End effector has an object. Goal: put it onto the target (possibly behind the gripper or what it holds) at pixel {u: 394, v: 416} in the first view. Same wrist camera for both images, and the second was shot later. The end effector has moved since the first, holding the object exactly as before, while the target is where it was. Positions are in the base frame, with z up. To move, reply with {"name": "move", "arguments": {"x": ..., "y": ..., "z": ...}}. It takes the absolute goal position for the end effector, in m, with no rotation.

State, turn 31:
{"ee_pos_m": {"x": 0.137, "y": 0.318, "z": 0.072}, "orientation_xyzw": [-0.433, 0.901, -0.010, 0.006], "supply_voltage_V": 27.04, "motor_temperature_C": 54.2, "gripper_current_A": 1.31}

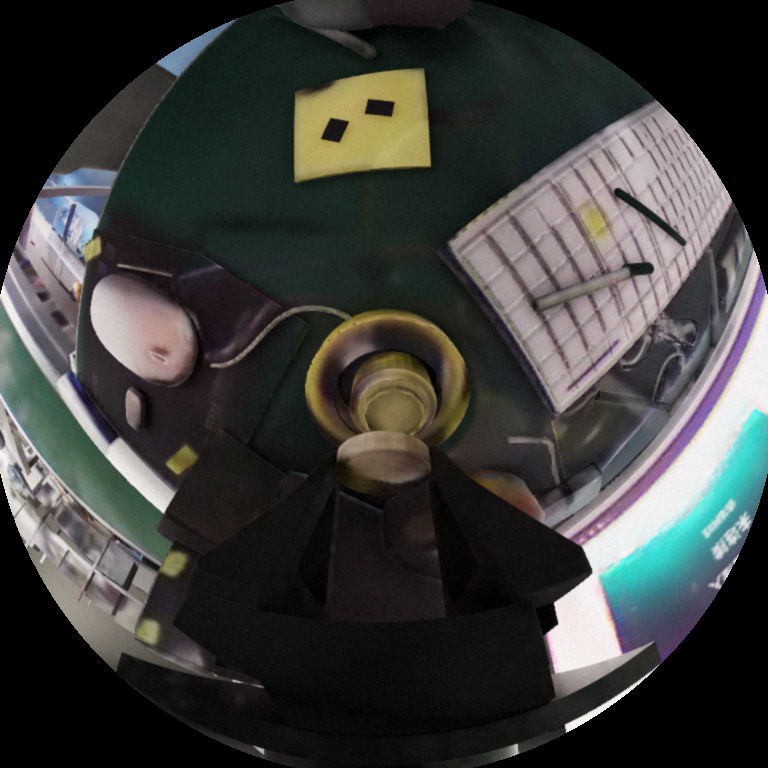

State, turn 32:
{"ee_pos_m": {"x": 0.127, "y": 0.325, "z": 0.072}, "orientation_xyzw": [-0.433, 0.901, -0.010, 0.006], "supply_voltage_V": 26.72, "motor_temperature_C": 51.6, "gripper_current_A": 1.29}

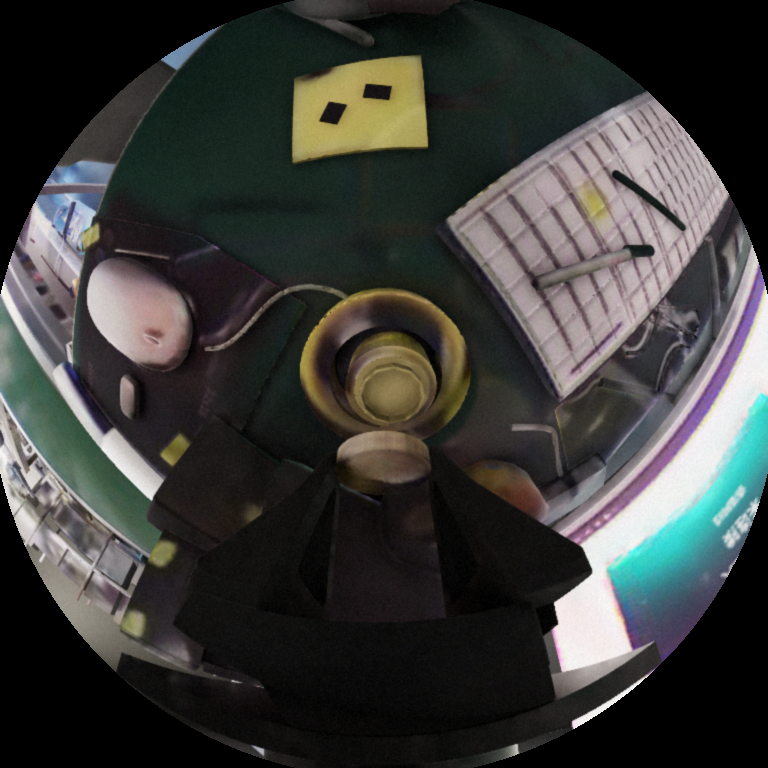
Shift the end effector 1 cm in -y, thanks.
{"name": "move", "arguments": {"x": 0.127, "y": 0.315, "z": 0.072}}
